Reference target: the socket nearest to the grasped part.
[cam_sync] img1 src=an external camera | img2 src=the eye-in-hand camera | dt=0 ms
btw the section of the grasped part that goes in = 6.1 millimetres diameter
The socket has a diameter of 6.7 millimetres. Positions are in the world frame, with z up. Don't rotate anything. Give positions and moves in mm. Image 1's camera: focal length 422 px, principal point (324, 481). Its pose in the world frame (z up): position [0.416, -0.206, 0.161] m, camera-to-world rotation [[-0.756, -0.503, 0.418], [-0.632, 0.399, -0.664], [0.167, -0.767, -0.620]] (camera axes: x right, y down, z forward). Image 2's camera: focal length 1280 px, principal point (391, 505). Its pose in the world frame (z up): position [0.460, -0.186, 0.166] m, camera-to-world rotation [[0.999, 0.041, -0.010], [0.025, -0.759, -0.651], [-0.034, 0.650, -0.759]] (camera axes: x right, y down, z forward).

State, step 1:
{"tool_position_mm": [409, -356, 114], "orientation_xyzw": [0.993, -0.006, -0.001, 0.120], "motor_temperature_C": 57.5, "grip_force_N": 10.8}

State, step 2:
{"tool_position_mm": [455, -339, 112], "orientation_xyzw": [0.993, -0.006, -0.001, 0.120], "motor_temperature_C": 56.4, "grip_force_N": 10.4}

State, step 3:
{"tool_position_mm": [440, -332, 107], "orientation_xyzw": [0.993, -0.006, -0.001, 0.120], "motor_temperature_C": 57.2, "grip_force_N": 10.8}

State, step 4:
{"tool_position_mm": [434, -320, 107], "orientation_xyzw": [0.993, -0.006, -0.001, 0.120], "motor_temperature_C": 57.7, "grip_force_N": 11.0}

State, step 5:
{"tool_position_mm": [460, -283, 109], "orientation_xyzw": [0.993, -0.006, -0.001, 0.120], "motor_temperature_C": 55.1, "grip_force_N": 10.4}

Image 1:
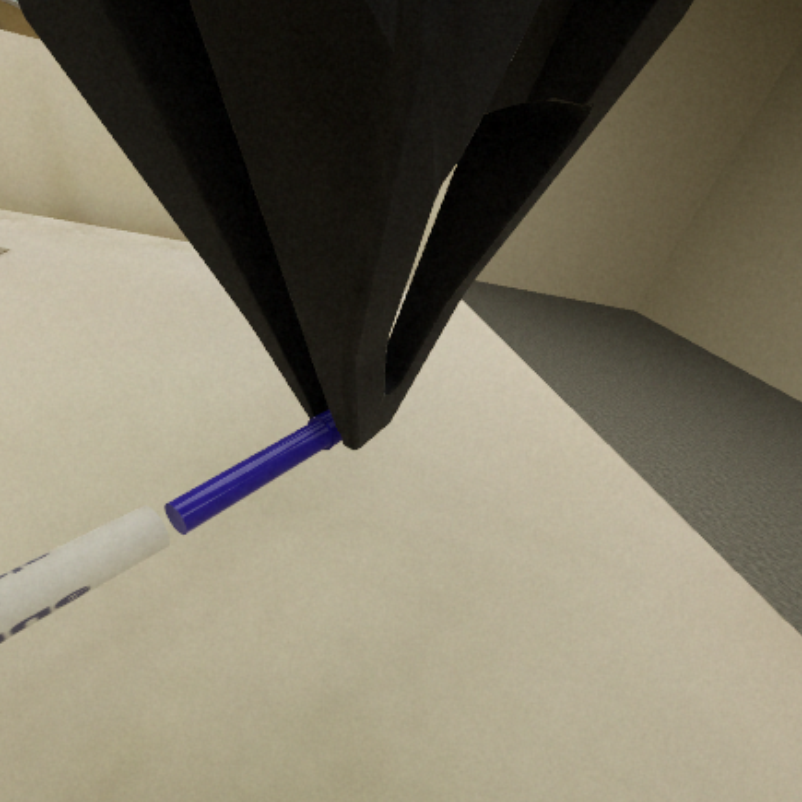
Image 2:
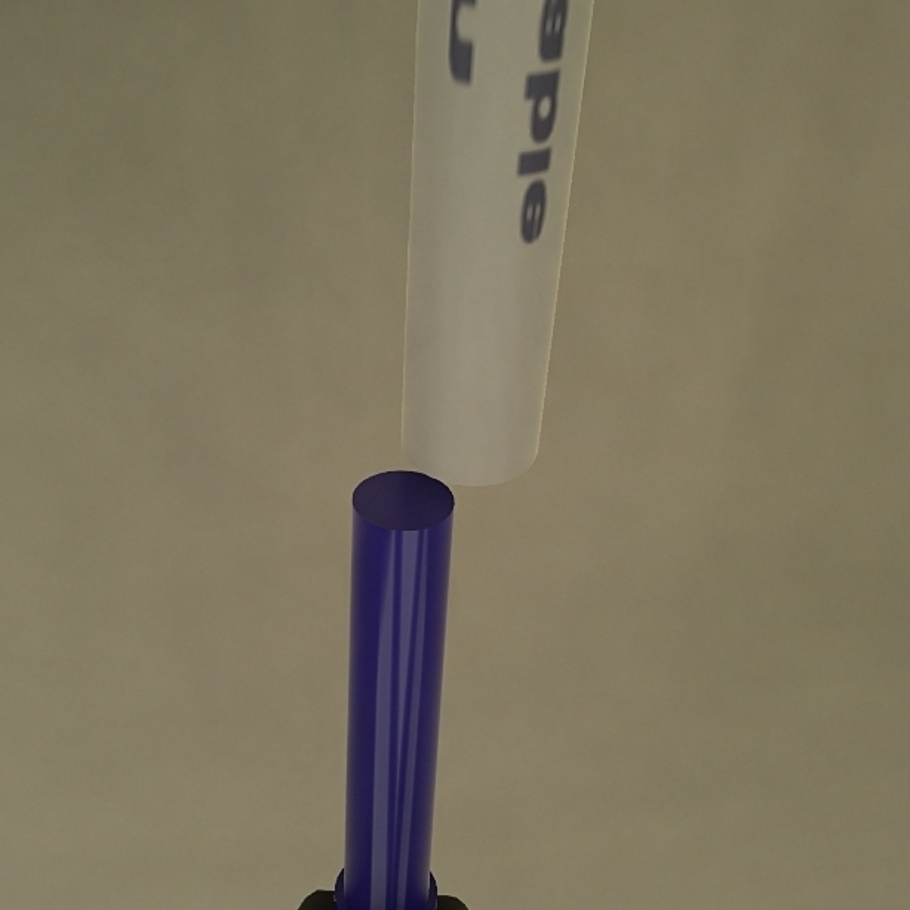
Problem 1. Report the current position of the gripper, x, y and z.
[460, -283, 109]
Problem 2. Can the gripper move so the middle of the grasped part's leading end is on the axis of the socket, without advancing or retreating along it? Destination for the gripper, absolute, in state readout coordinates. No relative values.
[464, -283, 105]
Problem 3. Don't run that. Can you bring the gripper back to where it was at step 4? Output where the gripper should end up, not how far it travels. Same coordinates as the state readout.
[434, -320, 107]
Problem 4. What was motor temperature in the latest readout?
55.1 C
